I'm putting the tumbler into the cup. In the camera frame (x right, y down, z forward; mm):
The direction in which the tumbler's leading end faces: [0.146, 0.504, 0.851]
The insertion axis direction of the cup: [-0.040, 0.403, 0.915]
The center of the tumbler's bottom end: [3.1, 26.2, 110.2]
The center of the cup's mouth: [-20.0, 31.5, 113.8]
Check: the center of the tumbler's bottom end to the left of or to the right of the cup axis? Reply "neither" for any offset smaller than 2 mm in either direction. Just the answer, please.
Right

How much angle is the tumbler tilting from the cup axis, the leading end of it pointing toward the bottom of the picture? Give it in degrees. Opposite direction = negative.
7

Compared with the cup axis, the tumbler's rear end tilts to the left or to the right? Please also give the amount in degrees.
Left, 11°

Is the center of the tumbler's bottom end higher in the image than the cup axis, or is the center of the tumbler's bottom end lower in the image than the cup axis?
Higher
